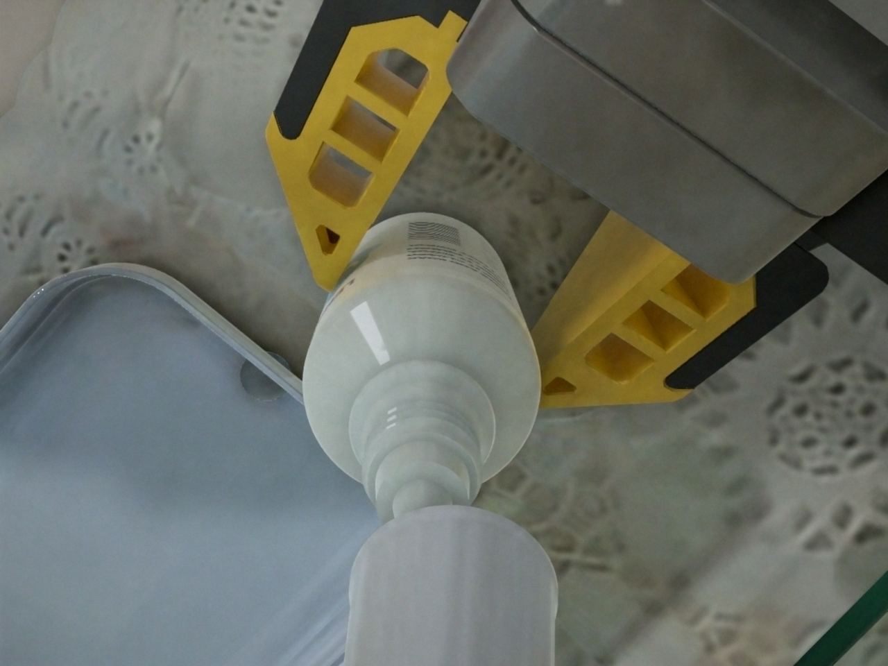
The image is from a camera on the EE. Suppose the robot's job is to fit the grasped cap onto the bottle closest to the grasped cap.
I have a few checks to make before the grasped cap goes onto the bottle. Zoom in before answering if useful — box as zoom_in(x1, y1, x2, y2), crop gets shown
zoom_in(300, 326, 640, 666)
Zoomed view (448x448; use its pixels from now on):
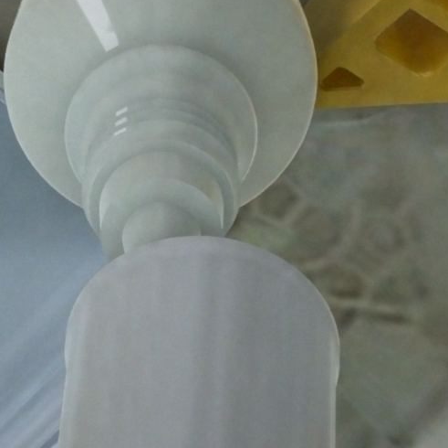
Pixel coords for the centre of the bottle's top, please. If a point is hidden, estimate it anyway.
[161, 265]
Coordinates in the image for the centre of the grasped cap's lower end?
[202, 347]
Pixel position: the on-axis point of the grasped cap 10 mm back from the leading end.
[197, 426]
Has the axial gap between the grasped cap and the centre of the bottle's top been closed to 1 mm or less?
No
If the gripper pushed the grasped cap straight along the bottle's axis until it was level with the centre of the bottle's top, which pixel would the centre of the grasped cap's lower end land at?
[199, 282]
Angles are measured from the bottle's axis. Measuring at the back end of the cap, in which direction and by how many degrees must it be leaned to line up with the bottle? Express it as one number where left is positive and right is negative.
-4°
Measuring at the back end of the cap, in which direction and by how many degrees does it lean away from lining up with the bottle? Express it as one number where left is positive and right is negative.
+4°
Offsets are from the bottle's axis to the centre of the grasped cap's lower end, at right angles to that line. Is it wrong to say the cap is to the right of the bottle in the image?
No
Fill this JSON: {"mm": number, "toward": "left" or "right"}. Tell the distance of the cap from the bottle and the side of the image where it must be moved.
{"mm": 3.8, "toward": "left"}
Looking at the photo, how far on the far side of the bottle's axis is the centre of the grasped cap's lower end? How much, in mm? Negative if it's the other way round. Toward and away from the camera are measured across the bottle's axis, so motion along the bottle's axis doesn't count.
2.0
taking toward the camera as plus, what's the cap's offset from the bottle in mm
-2.0 mm
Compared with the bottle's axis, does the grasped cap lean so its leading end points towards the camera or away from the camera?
Towards
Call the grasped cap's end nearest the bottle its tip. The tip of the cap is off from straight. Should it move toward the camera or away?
away
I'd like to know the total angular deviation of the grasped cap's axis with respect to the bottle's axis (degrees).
7°
